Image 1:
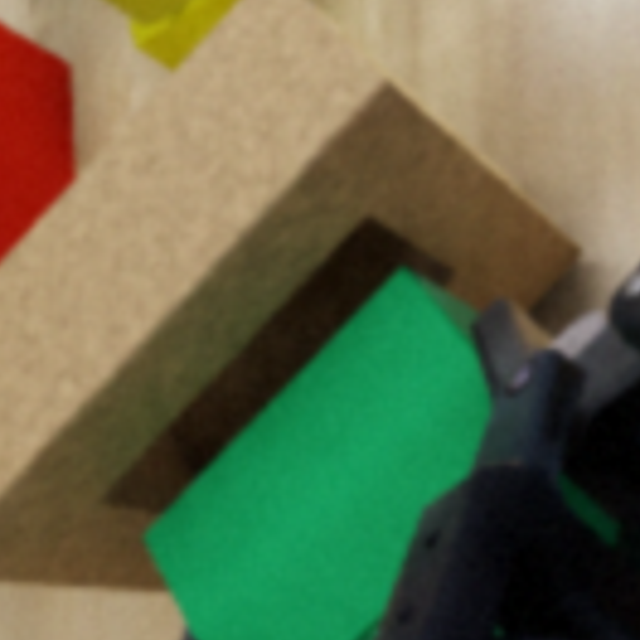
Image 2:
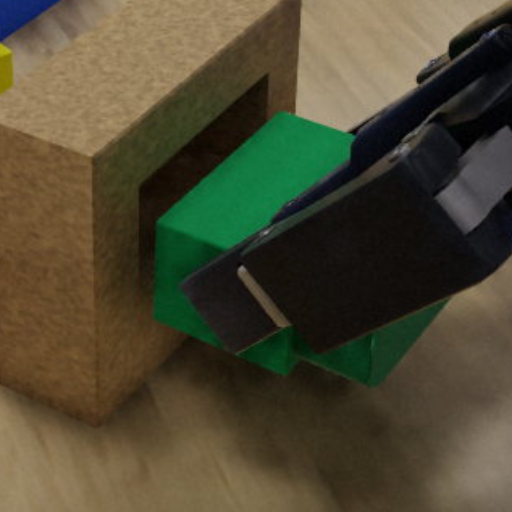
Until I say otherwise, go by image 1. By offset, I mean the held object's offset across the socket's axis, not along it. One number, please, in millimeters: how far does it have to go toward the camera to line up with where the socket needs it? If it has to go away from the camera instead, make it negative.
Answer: +7.9 mm
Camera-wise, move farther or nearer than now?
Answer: Nearer
